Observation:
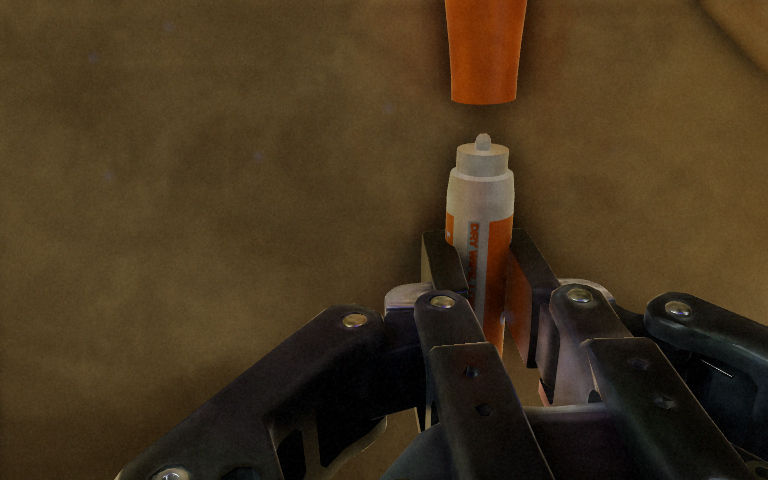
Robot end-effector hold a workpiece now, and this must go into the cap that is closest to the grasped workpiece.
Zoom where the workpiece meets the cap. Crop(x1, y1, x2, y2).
crop(390, 10, 670, 290)
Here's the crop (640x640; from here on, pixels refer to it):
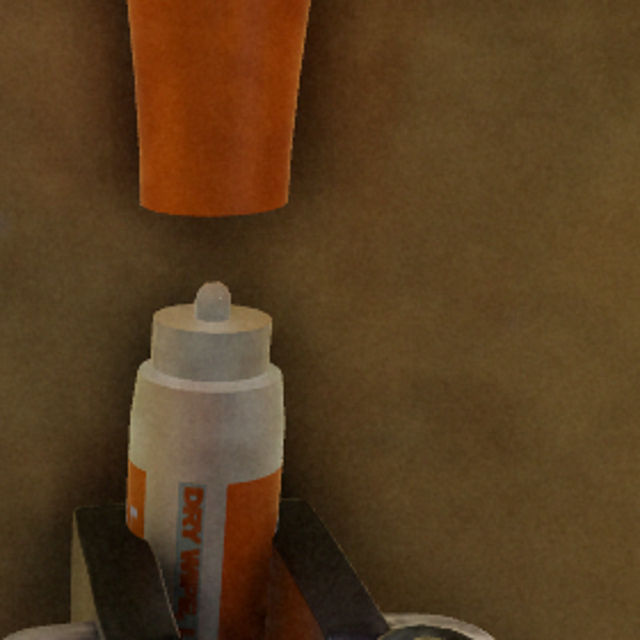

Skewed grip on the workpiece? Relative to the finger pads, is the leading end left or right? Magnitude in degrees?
0°

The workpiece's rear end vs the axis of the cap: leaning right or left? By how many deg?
2° left

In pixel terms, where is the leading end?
[214, 281]

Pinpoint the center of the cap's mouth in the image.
[213, 201]

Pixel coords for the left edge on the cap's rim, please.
[147, 202]

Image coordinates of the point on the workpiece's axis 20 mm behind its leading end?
[204, 456]

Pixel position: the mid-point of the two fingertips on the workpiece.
[184, 574]

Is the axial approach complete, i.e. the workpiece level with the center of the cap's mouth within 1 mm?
No

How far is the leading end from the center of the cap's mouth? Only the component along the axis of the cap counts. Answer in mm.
8.3 mm

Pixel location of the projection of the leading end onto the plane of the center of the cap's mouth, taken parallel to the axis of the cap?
[216, 204]

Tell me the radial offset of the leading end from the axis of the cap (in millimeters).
1.6
